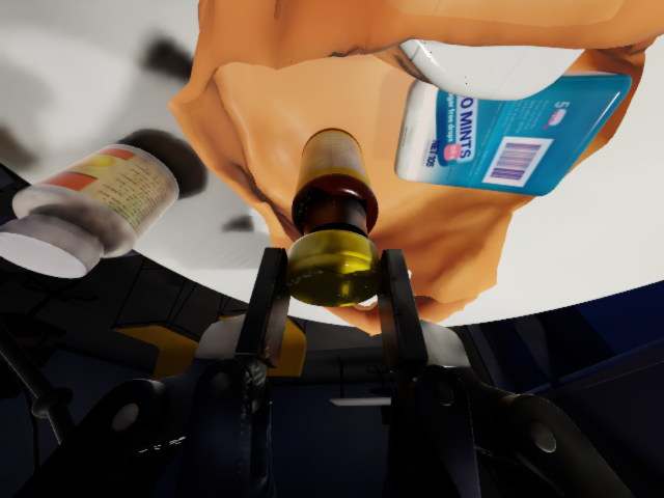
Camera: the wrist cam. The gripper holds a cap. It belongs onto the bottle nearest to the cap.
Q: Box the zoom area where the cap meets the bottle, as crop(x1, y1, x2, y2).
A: crop(260, 190, 410, 340)
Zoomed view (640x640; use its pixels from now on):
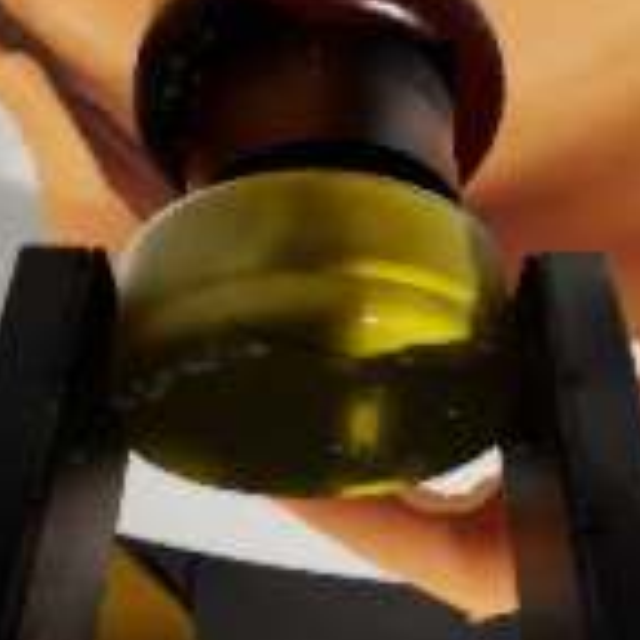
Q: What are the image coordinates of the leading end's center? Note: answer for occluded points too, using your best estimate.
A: (311, 296)
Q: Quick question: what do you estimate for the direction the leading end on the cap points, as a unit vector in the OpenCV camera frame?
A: [-0.01, -0.80, 0.60]
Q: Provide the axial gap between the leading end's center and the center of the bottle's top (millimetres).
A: 9.4 mm
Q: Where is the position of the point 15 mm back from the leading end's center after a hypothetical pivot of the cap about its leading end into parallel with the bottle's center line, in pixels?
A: (315, 417)
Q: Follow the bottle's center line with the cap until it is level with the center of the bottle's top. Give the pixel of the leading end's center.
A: (309, 233)
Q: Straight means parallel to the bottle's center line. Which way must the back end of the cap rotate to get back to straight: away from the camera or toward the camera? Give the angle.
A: Toward the camera, 7°
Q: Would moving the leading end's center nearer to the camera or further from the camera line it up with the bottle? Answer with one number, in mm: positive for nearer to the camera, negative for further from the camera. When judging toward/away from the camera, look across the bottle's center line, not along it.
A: -2.7
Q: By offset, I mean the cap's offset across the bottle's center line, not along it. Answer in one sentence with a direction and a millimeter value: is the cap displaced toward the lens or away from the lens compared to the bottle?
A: It is displaced 2.7 mm toward the lens.
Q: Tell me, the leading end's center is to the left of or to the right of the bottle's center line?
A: Left
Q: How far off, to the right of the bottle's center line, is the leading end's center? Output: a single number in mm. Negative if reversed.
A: -1.8
